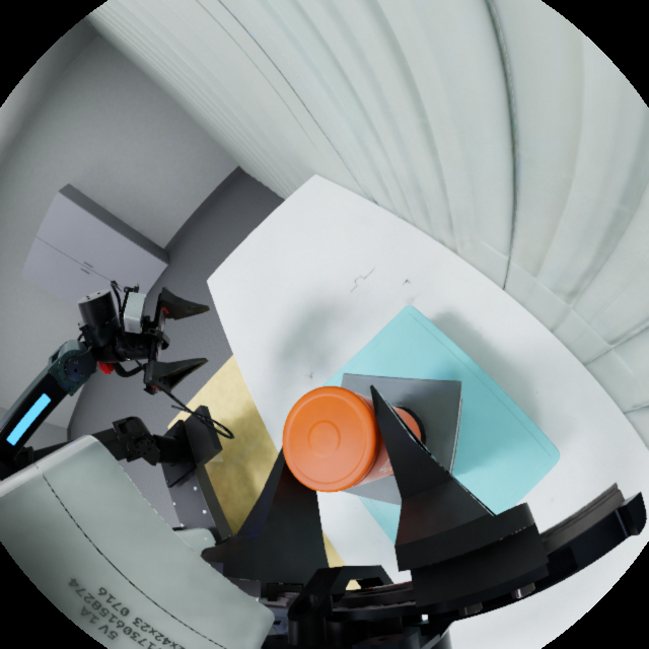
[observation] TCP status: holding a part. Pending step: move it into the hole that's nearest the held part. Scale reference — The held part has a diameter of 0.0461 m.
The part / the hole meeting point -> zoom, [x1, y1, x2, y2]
[300, 360, 450, 510]
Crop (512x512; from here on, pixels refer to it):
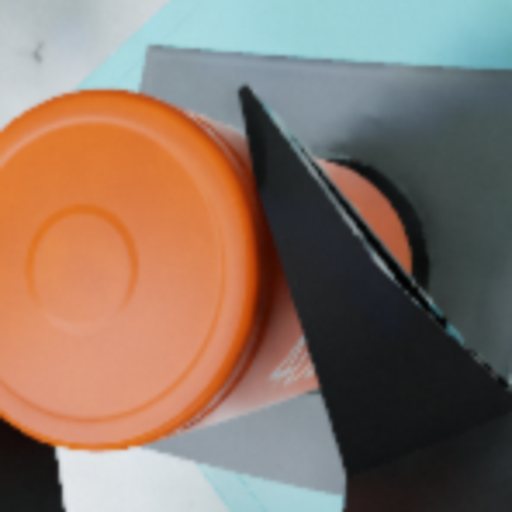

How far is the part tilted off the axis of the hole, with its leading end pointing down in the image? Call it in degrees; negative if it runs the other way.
1.5

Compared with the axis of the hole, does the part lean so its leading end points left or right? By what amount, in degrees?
4.0° right
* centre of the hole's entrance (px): x=304, y=273
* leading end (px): x=297, y=274
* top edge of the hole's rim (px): x=299, y=151
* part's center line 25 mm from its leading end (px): x=250, y=274
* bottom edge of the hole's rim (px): x=307, y=395
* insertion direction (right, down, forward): [0.47, 0.37, 0.80]
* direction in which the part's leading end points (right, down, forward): [0.53, 0.38, 0.76]

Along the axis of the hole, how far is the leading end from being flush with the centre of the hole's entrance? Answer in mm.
Hard to tell when looking along the axis: about 0 to 12 mm. A look from the side would help.
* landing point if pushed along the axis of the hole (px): x=305, y=273
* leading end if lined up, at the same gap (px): x=296, y=274
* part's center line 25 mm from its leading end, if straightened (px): x=259, y=277
